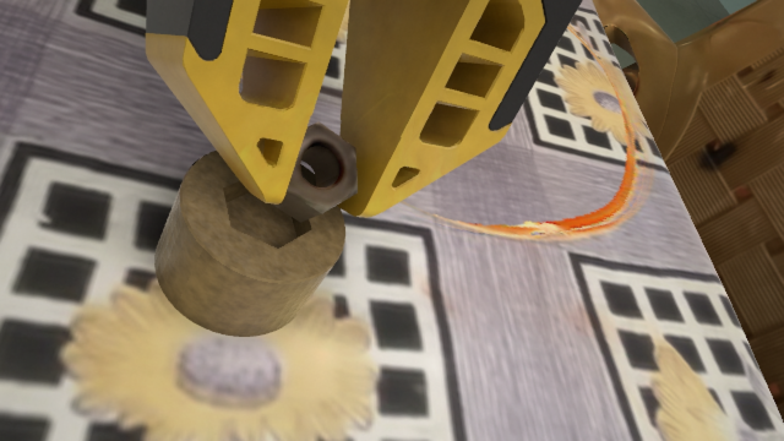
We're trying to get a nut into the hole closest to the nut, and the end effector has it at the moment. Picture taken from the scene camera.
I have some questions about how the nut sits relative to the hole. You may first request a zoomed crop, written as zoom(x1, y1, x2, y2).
zoom(160, 90, 400, 330)
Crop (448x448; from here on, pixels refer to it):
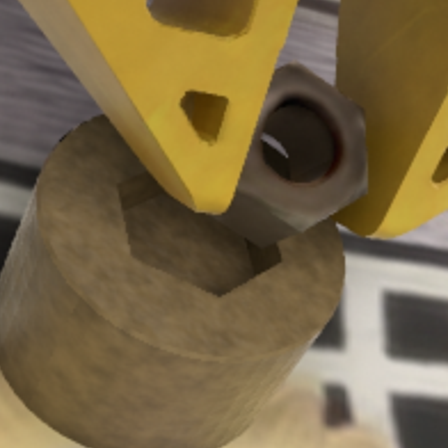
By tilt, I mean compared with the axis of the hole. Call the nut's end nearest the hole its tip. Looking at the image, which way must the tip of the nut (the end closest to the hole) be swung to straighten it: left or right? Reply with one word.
right
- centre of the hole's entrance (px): (201, 223)
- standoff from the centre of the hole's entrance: 5 mm
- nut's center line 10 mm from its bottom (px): (290, 148)
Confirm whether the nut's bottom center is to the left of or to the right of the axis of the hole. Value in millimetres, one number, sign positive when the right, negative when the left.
3
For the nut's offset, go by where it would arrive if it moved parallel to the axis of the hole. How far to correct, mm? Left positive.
3 mm
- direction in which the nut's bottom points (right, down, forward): [-0.53, 0.17, 0.83]
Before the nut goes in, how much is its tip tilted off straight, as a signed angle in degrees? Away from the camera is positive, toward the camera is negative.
+23°
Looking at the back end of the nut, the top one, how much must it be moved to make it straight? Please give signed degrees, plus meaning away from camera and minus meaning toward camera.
+23°
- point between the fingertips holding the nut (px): (284, 216)
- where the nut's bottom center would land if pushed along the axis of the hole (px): (241, 192)
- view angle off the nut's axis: 28°
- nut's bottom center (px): (256, 167)
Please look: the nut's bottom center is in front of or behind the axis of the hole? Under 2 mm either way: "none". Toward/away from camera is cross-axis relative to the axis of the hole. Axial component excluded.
behind
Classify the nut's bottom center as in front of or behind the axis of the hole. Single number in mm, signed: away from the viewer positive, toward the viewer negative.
8
